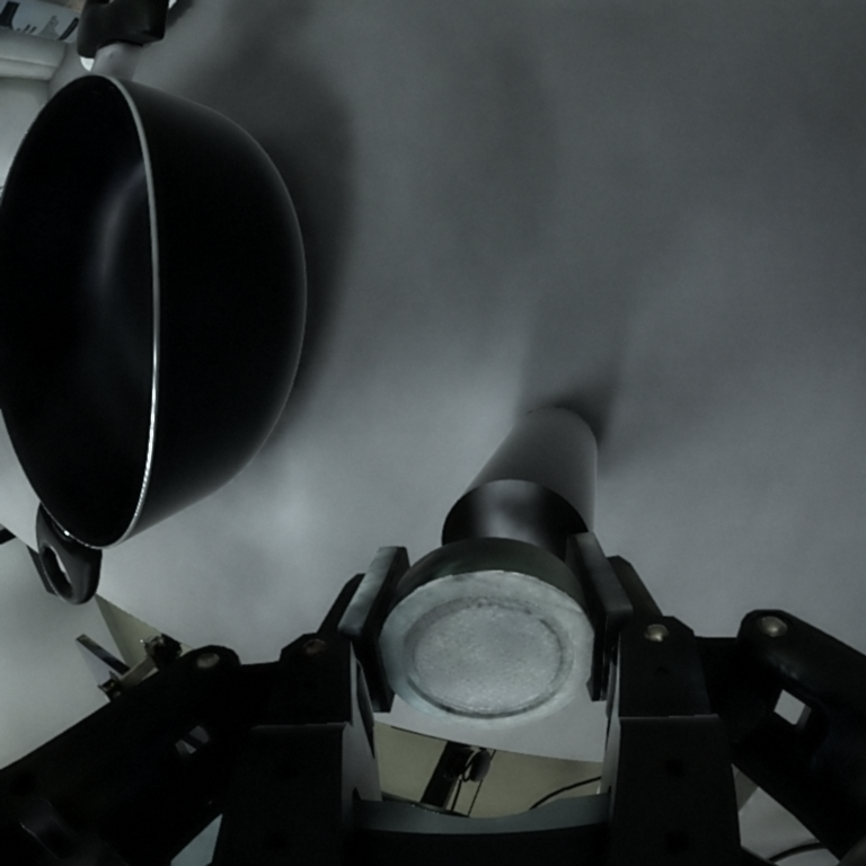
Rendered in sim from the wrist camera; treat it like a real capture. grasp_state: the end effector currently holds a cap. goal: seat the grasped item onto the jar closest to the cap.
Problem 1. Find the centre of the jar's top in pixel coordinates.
(514, 552)
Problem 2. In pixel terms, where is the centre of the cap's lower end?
(488, 622)
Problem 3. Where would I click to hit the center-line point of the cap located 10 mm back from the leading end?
(487, 654)
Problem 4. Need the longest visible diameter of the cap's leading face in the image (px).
195
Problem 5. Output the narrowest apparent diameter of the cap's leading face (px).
150
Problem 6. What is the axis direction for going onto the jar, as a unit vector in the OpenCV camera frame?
[0.35, -0.26, 0.90]
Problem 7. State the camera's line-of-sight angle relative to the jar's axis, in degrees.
32
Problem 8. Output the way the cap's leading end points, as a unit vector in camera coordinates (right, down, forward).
[0.12, -0.25, 0.96]
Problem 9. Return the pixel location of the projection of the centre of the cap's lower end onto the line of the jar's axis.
(486, 620)
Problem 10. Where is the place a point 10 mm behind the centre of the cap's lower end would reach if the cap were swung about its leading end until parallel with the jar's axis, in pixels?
(475, 654)
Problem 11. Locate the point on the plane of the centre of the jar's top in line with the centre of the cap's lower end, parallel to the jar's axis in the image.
(515, 554)
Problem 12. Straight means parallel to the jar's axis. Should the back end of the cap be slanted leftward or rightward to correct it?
It should be slanted leftward.
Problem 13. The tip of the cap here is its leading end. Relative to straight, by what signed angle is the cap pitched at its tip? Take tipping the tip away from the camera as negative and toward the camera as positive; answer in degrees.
-5°
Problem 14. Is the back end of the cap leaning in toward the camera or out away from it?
toward
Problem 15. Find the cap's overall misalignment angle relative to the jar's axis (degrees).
14
